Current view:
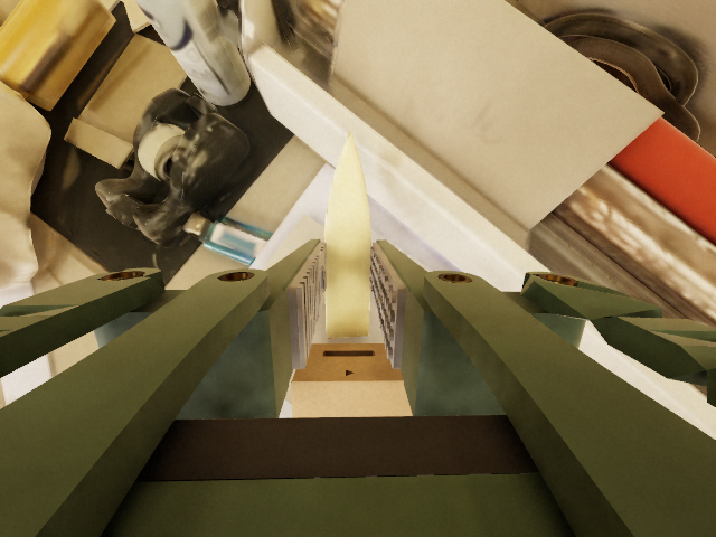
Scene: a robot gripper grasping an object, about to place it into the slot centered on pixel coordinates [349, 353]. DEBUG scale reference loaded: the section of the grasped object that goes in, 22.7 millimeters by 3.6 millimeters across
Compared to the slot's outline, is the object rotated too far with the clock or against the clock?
against
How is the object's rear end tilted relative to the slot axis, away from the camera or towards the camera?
Towards
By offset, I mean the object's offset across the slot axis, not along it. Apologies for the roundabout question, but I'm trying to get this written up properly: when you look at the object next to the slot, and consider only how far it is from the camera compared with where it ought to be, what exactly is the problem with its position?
It's too far from the camera
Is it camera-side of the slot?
No.
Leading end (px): [347, 336]
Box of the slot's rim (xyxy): [322, 350, 375, 356]
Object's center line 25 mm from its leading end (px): [347, 291]
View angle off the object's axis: 62 degrees
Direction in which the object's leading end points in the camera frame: [-0.01, 0.98, 0.22]
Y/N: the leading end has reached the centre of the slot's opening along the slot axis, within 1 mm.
Yes
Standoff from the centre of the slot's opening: 0.5 mm
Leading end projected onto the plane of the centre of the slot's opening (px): [347, 337]
